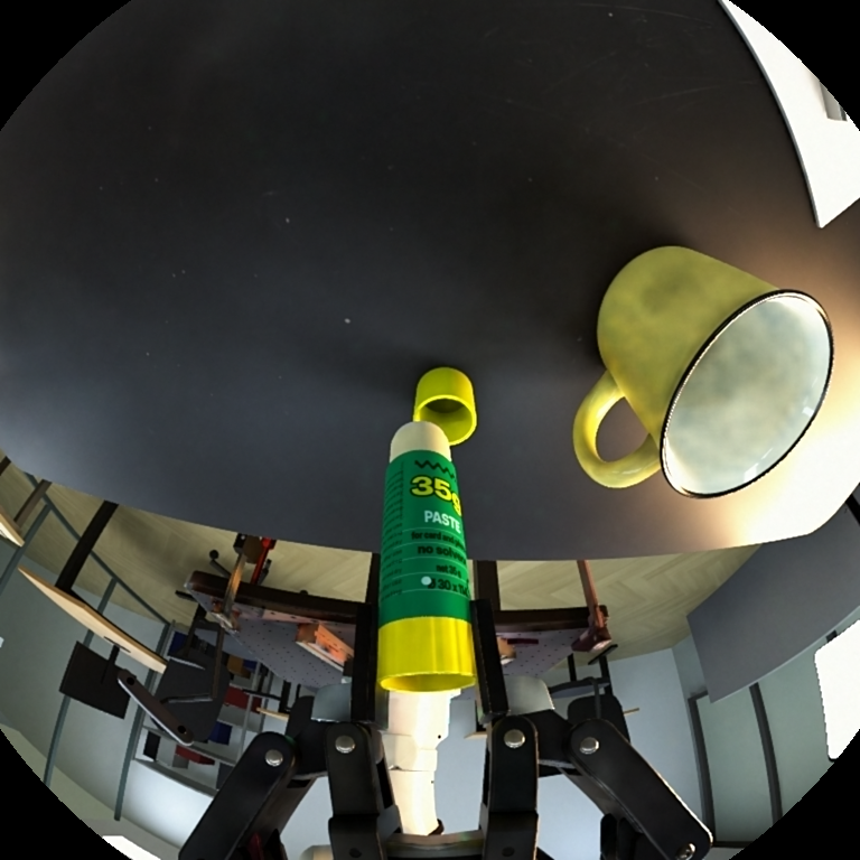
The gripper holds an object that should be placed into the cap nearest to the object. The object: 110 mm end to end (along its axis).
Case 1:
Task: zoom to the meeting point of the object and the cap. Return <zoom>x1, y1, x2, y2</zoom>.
<zoom>320, 330, 610, 620</zoom>
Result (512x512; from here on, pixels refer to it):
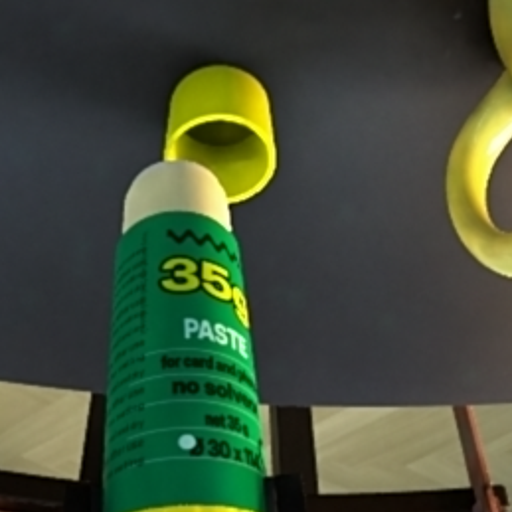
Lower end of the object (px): (175, 195)
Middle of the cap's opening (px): (219, 161)
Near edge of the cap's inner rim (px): (222, 119)
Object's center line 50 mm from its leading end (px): (180, 343)
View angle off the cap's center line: 37.1 degrees
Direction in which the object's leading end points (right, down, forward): [-0.04, -0.61, 0.79]
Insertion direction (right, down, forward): [0.03, -0.62, 0.78]
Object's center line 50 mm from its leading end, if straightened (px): (164, 345)
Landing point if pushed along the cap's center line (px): (177, 175)
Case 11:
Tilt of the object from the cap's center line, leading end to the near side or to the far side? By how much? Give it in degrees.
Far side, 1.1 degrees
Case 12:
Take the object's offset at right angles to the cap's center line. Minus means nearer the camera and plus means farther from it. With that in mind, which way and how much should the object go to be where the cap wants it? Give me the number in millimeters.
-5.5 mm
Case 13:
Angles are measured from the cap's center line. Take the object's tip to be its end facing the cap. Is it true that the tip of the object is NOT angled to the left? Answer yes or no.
no
